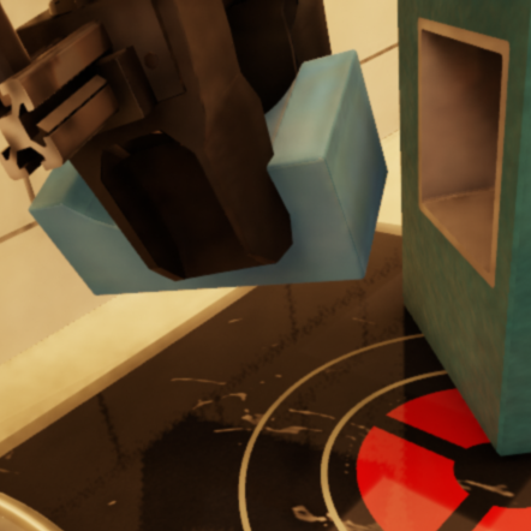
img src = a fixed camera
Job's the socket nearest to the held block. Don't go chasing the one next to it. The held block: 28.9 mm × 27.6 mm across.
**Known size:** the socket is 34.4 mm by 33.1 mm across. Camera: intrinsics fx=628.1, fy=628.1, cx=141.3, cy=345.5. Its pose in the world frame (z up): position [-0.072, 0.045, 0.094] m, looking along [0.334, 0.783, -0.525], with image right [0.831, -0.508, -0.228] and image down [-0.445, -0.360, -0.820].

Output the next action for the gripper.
Swing the held block's back end 2° toward the bottom of the picture and 27° to the near side, pivoting on its leading end. Roll it 19° counterclockwise, as seen from its back end. Then push it straight in.

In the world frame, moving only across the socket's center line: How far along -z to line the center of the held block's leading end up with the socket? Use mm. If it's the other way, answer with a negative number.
-0.3

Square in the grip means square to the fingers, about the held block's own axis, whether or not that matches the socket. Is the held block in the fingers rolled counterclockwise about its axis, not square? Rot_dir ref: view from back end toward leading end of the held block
No

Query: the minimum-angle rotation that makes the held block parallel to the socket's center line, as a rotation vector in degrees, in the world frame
[4, 6, 26]

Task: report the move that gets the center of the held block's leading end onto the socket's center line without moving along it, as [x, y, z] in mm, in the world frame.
[0.1, 0.1, 0.3]
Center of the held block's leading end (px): (361, 165)
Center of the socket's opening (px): (453, 144)
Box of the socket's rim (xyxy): [421, 28, 503, 274]
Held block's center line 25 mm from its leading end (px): (231, 186)
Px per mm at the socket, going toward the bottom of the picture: 6.1
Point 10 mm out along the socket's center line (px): (392, 157)
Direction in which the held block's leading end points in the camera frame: [0.82, 0.00, -0.57]
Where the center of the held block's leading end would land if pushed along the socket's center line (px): (453, 146)
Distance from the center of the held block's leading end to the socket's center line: 0.4 mm
